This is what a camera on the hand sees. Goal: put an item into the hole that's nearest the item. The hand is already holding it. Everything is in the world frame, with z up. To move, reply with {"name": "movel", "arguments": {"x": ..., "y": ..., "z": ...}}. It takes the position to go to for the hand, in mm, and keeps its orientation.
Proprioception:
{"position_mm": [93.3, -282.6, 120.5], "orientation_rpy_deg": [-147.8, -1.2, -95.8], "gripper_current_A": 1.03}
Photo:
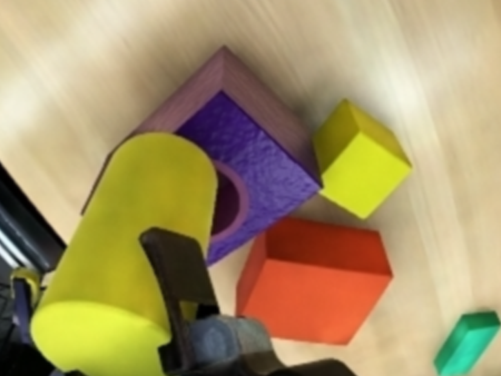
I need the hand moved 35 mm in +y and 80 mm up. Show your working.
Now at [93.3, -282.6, 120.5]
Move by [0.0, 35.0, 80.0]
x: 93.3 + 0.0 = 93.3
y: -282.6 + 35.0 = -247.6
z: 120.5 + 80.0 = 200.5
So: {"name": "movel", "arguments": {"x": 93.3, "y": -247.6, "z": 200.5}}
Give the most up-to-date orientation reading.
[-147.8, -1.2, -95.8]
